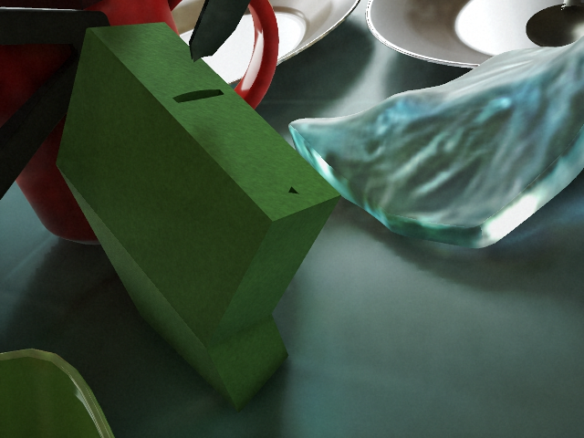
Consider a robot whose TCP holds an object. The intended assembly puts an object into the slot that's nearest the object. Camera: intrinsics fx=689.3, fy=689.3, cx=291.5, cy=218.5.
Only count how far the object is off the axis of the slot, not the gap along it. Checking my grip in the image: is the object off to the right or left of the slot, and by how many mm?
Left, 3 mm
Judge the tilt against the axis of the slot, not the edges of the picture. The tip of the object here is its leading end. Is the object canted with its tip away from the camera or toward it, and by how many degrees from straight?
Tip away from the camera, 19°
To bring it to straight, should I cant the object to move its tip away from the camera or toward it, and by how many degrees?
Tip toward the camera, 19°
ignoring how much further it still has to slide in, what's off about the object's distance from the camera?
it's too far
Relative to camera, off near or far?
Far
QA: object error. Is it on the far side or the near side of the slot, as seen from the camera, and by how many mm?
Far side, 7 mm
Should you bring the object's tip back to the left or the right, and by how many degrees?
The right, 4°
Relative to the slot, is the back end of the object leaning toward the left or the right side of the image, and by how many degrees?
Toward the right side, 4 degrees
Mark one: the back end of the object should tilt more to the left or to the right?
left
